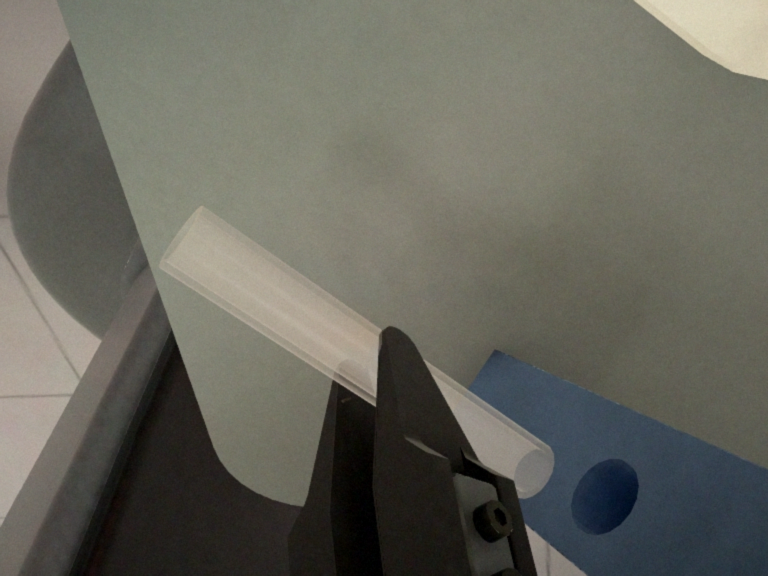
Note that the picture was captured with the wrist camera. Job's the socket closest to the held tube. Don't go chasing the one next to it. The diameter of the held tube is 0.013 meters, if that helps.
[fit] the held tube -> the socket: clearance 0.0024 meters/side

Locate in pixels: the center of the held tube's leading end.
(531, 470)
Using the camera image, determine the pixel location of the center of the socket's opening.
(603, 495)
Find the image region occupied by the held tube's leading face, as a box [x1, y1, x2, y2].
[508, 443, 554, 498]
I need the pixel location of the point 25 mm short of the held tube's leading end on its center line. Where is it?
(446, 414)
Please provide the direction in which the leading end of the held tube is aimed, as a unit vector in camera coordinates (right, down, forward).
[0.76, 0.55, 0.36]
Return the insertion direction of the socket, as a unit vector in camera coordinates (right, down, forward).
[0.75, 0.56, 0.36]
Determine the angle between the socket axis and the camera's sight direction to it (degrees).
47
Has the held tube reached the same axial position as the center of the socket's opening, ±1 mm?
No
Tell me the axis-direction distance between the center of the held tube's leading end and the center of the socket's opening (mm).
15.0
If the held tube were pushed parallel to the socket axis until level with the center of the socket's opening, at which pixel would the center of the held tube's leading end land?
(576, 502)
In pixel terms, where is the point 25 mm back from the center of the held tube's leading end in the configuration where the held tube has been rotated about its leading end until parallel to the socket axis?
(447, 411)
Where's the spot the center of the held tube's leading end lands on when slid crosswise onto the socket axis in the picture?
(557, 462)
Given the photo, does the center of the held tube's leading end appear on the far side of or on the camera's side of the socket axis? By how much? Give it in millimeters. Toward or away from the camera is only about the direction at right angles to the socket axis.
5.7 mm to the far side
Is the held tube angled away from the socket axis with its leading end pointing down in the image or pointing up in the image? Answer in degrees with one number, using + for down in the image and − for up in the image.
-1
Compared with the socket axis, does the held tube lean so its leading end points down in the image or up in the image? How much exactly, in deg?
1° up
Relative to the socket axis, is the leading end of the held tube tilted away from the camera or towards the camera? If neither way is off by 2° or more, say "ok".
ok
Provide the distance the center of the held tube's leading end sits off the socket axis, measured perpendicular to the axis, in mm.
7.3
